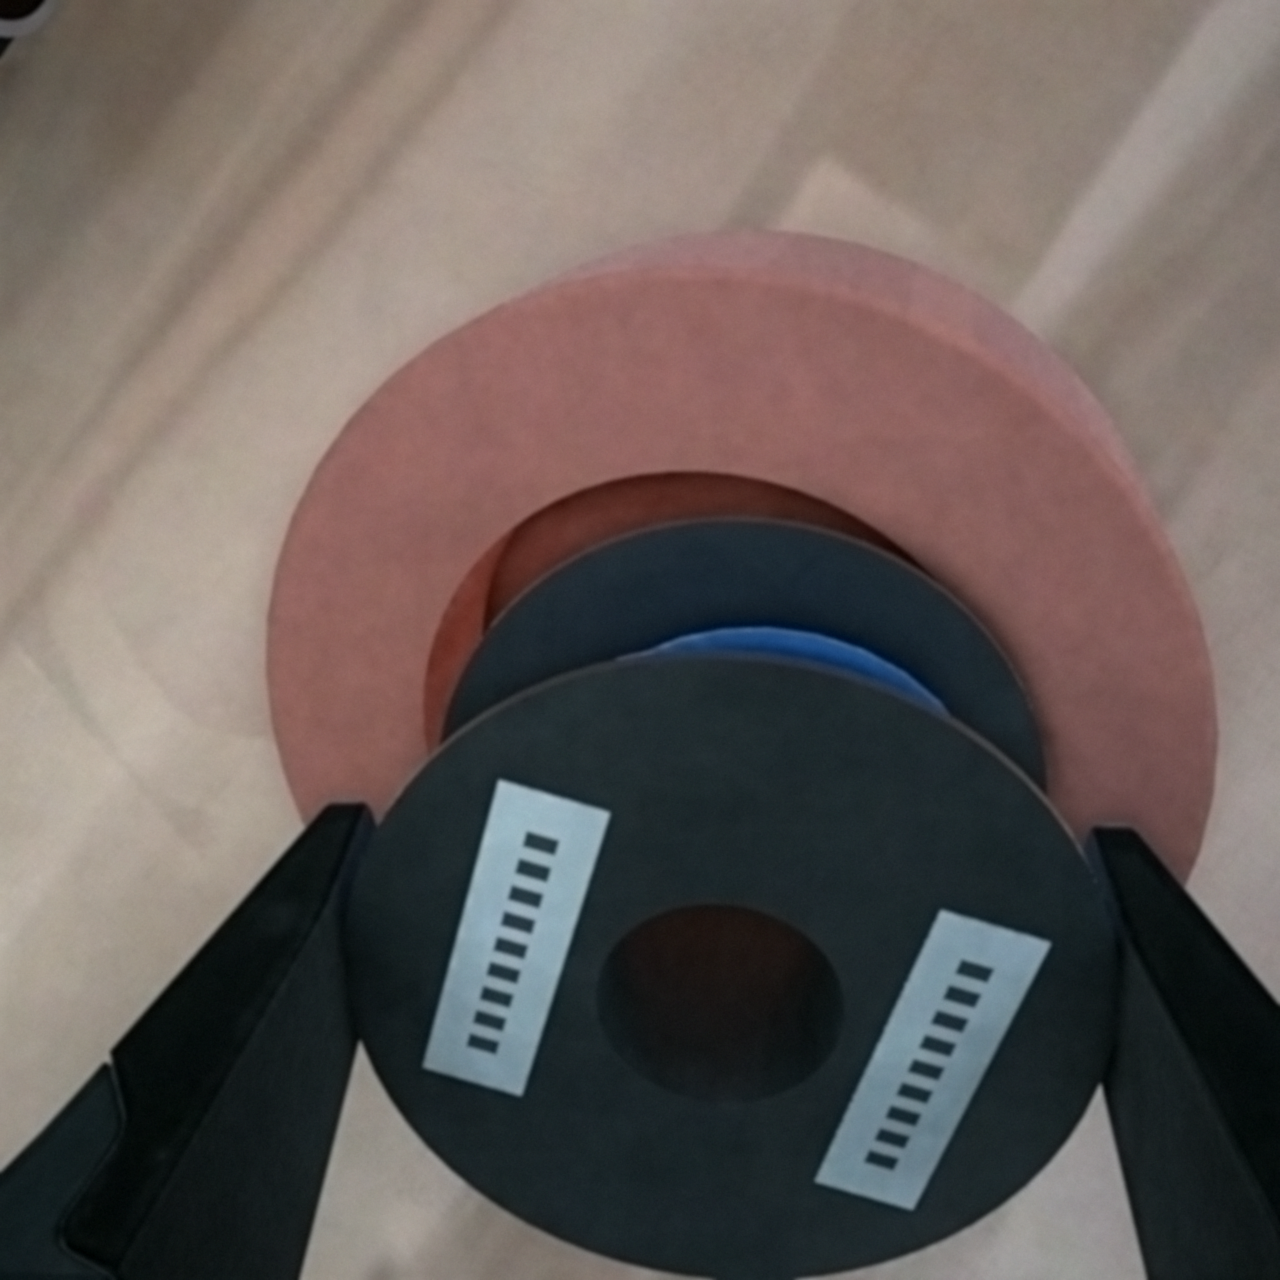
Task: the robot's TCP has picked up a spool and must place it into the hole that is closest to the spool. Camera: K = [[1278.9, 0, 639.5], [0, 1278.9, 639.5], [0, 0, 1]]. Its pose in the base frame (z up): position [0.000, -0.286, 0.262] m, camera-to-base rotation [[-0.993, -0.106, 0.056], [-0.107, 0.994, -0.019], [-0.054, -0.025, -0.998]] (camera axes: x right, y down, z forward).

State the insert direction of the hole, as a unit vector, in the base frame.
[-0.13, -0.44, -0.89]
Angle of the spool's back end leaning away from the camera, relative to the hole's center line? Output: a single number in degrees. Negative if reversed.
-2
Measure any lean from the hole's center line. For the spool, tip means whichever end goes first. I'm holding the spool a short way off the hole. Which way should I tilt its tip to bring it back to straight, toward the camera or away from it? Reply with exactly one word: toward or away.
toward
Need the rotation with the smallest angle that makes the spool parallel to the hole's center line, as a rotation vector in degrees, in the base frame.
[-1, 6, -3]
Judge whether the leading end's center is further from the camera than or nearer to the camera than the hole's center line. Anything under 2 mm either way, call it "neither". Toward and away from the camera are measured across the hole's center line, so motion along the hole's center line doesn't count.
neither
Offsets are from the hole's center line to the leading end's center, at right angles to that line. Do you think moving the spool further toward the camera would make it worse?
No
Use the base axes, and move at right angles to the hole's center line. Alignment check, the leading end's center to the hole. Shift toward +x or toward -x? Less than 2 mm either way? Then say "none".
+x
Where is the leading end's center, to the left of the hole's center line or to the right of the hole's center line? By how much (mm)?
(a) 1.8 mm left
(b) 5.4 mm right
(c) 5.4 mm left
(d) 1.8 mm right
b
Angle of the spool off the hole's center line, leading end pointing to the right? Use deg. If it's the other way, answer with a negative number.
-7
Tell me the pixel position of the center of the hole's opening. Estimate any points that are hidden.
(702, 758)
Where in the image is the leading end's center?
(734, 801)
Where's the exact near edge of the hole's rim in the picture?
(794, 488)
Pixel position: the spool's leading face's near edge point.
(831, 529)
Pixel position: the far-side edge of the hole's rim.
(627, 977)
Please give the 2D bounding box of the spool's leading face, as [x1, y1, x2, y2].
[441, 516, 1044, 1038]
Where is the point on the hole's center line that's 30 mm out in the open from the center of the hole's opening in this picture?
(647, 900)
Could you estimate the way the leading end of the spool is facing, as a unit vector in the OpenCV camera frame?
[0.11, -0.41, 0.91]
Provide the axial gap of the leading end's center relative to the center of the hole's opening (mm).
5.3
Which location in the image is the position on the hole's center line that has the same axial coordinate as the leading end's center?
(694, 779)
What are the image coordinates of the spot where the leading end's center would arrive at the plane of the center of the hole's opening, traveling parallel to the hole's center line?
(741, 779)
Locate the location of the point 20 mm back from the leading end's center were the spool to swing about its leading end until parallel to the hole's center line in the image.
(703, 899)
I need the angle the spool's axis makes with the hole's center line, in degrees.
7
